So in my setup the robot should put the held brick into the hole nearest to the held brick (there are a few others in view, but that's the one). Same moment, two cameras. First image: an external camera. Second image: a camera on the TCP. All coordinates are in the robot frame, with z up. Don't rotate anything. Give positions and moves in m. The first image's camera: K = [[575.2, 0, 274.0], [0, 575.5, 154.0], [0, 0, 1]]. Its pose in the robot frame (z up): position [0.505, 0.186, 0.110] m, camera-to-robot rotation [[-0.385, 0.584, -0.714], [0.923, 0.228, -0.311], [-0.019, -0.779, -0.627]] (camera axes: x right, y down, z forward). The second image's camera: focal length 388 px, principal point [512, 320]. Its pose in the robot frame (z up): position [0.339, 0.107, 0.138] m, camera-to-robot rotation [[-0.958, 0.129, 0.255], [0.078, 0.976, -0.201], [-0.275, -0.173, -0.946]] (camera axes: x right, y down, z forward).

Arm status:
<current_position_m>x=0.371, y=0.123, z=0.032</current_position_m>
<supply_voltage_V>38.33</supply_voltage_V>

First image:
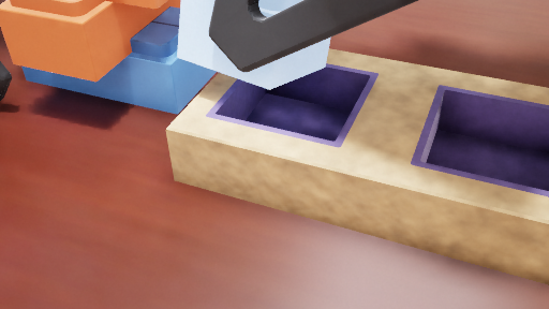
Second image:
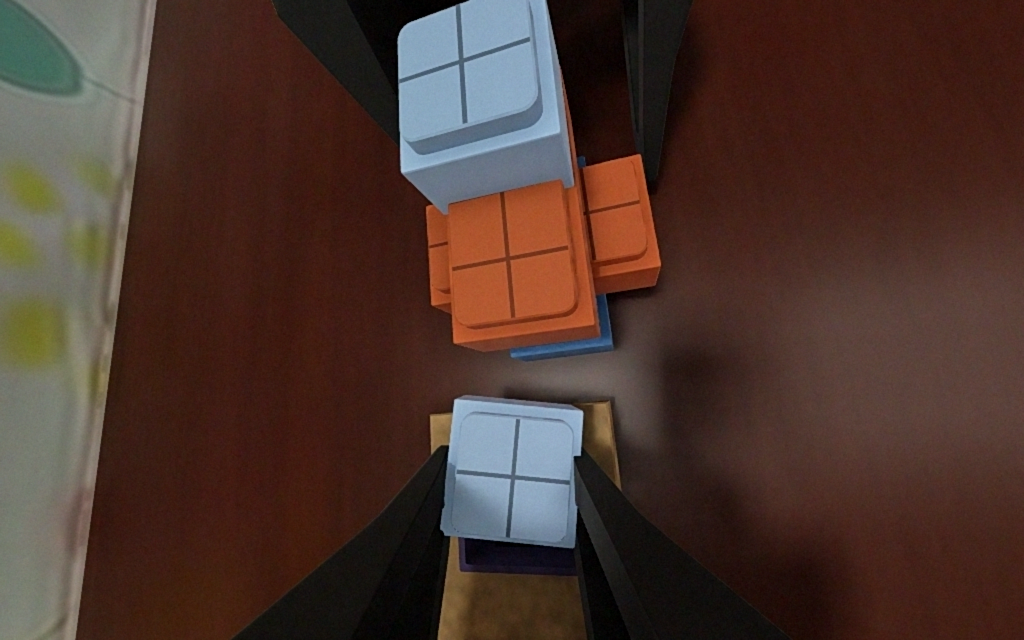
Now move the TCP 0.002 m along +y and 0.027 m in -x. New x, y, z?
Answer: x=0.344, y=0.125, z=0.032

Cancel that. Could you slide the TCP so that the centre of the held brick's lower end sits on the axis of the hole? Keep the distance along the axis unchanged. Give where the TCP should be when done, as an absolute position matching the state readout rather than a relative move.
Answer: x=0.373, y=0.137, z=0.032
